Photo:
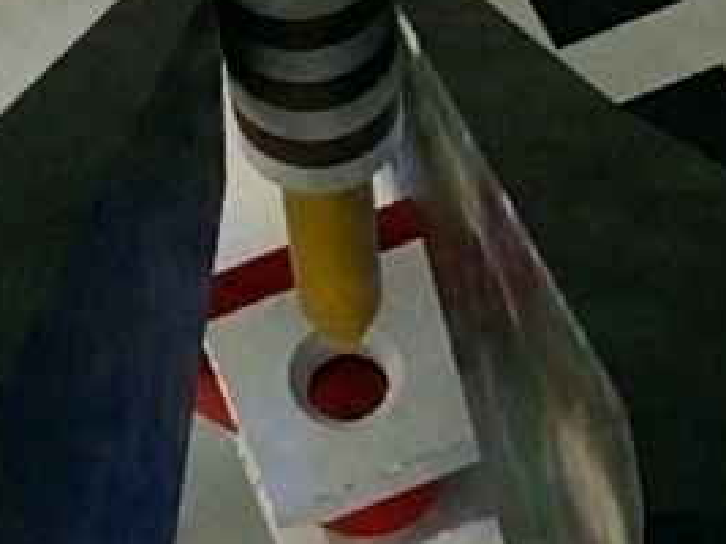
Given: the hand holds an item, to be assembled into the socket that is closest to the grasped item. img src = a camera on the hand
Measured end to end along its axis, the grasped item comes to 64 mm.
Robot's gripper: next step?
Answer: Tilt the item's tail end 3° towards the camera, pivoting on its leading end. Shift the item 0.6 mm left and 2.7 mm away from the camera. Then guide it straight in.
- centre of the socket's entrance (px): (344, 375)
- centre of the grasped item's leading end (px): (344, 336)
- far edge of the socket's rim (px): (337, 329)
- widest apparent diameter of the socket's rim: 102 px
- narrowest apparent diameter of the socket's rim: 93 px
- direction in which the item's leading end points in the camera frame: [0.13, 0.68, 0.72]
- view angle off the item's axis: 29°
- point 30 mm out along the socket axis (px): (320, 230)
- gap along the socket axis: 13.8 mm
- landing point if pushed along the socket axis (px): (355, 399)
